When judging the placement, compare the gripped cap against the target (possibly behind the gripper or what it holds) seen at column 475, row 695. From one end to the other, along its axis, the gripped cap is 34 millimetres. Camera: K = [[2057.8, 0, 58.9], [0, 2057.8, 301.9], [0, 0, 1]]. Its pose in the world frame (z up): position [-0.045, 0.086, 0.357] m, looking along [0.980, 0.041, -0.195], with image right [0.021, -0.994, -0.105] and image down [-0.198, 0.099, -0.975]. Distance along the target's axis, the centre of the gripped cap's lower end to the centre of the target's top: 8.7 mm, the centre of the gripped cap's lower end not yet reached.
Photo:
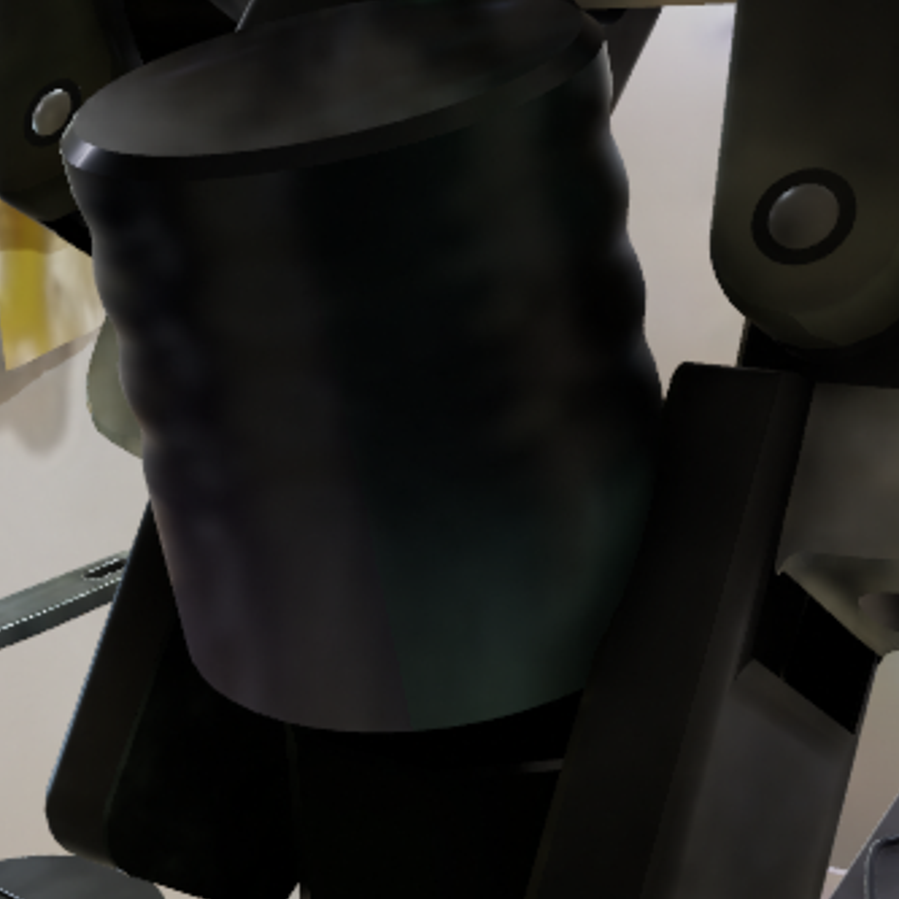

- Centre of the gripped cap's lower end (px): [430, 590]
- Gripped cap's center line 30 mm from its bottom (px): [337, 133]
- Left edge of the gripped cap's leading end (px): [186, 625]
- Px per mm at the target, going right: 15.8
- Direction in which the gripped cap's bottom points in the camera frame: [0.24, 0.92, 0.32]
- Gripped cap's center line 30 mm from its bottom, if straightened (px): [395, 108]
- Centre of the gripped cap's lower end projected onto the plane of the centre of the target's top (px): [440, 722]
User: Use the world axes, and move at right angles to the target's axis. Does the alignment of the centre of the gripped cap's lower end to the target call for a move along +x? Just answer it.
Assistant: Yes
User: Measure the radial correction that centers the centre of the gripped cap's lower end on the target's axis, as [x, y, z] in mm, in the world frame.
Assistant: [3.7, -2.8, 0.0]
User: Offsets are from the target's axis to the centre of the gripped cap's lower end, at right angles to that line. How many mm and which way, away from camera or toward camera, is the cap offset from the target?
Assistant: 4.0 mm toward the camera.
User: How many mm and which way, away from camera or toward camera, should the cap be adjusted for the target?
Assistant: 4.0 mm away from the camera.
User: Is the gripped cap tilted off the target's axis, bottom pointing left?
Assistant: No
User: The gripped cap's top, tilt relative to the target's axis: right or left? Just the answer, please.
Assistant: Left
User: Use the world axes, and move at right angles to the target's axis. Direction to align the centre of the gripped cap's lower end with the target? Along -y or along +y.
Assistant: -y
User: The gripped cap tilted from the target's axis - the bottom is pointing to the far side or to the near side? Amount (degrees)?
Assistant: Far side, 9 degrees
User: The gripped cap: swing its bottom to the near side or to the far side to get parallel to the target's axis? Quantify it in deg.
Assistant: Near side, 9 degrees
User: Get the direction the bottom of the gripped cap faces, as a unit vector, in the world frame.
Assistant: [0.14, -0.13, -0.98]
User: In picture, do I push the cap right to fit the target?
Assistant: Yes
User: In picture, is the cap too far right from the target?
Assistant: No
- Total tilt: 11 degrees
